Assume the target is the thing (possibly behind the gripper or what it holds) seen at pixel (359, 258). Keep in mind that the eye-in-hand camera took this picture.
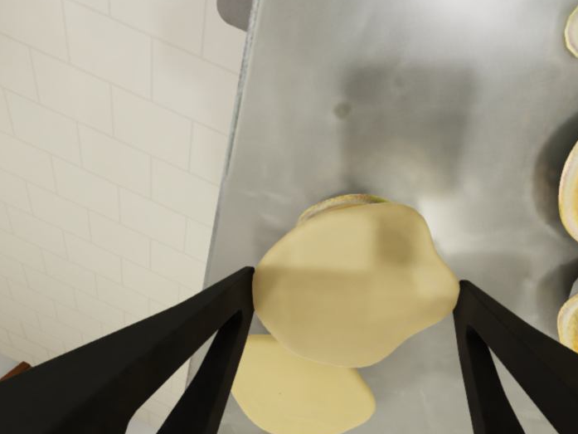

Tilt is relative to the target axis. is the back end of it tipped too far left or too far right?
right
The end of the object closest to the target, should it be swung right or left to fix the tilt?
It should be swung right.
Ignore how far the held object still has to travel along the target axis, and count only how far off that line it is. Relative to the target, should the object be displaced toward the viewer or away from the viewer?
Toward the viewer
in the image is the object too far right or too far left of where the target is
too far right
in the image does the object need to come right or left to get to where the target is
left
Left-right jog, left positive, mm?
3.3 mm
